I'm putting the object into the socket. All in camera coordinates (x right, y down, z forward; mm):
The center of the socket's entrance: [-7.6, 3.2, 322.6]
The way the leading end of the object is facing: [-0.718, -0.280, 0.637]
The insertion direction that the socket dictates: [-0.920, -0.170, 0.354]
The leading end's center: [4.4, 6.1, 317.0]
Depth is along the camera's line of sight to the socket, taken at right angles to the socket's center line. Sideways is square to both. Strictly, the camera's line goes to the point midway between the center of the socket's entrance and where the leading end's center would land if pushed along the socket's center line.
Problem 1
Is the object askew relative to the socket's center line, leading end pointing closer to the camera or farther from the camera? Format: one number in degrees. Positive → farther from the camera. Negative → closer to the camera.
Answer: +19

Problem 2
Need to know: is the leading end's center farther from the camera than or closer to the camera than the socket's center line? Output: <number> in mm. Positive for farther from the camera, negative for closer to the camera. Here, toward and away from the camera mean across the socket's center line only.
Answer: -0.9

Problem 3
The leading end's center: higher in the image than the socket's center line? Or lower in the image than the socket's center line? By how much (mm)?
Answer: 0.7 mm lower

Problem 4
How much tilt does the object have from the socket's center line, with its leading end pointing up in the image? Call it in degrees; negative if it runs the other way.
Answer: +9
